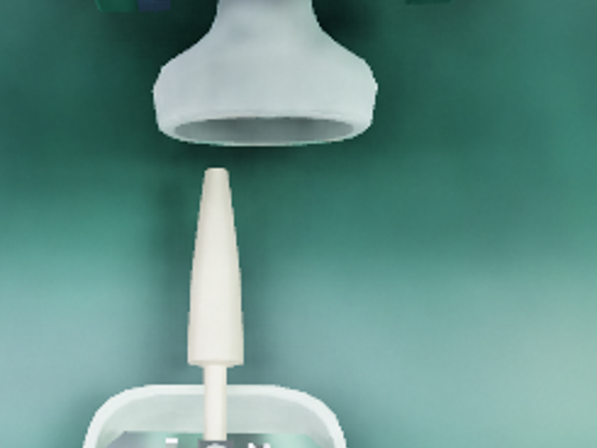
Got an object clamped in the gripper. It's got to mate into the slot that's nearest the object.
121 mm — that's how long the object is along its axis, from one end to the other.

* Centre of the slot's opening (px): (263, 129)
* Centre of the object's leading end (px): (216, 171)
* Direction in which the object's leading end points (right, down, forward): [0.02, -0.99, 0.15]
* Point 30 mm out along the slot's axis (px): (262, 372)
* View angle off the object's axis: 69 degrees
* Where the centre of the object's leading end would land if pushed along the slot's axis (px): (216, 137)
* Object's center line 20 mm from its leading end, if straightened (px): (215, 328)
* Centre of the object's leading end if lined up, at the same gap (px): (263, 164)
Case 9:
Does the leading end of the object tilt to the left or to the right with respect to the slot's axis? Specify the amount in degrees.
0 degrees
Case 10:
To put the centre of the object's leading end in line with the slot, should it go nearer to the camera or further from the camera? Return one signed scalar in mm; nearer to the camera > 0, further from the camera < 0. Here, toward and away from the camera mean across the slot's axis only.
2.5
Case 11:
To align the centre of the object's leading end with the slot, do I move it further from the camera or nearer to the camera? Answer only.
Nearer
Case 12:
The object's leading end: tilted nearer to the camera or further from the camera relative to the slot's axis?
Further
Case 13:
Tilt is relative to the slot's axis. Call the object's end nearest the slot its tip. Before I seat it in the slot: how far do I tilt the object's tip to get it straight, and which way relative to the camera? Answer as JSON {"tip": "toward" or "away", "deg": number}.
{"tip": "toward", "deg": 5}
